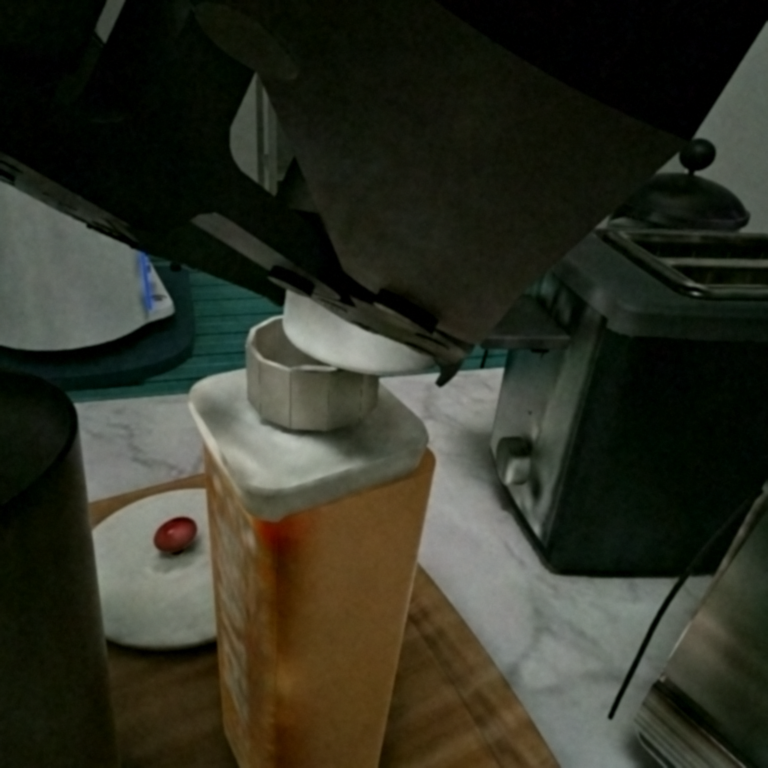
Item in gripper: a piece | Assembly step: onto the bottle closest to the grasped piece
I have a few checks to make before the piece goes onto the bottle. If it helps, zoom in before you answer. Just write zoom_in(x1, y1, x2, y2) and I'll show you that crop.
zoom_in(80, 230, 540, 690)
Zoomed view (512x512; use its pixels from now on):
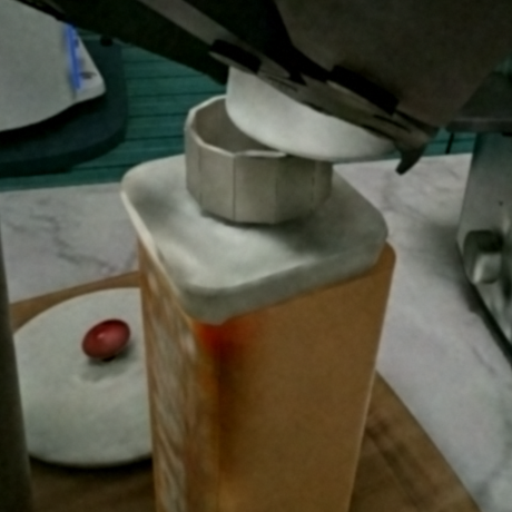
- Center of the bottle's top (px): [261, 122]
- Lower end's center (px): [320, 118]
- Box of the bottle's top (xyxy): [185, 92, 335, 159]
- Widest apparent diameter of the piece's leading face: 190 px
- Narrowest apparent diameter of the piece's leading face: 78 px
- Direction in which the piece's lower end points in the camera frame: [-0.16, 0.87, 0.47]
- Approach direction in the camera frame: [-0.08, 0.86, 0.50]
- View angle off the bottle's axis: 63°
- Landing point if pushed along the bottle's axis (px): [318, 150]

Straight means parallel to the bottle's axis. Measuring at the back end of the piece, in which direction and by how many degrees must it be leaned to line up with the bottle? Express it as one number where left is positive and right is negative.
+5°

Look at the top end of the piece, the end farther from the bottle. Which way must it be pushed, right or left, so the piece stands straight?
Left

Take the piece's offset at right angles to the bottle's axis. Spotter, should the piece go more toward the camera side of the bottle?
No

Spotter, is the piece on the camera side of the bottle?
Yes

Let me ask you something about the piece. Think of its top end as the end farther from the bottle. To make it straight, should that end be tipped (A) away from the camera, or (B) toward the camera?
B
